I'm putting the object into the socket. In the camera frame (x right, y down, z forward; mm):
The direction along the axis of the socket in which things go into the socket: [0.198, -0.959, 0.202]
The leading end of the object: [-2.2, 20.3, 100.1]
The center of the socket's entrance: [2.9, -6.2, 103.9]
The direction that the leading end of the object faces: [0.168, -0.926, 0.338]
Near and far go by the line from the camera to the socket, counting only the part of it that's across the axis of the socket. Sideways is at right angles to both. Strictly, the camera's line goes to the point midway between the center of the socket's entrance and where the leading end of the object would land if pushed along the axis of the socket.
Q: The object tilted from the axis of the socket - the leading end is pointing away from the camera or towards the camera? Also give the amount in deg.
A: 8 degrees away

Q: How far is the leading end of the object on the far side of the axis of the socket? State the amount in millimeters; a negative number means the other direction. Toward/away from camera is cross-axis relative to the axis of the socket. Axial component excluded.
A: 2

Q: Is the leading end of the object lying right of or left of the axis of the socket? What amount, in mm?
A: 0 mm

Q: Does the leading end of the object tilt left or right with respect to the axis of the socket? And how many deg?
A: 1 degree left
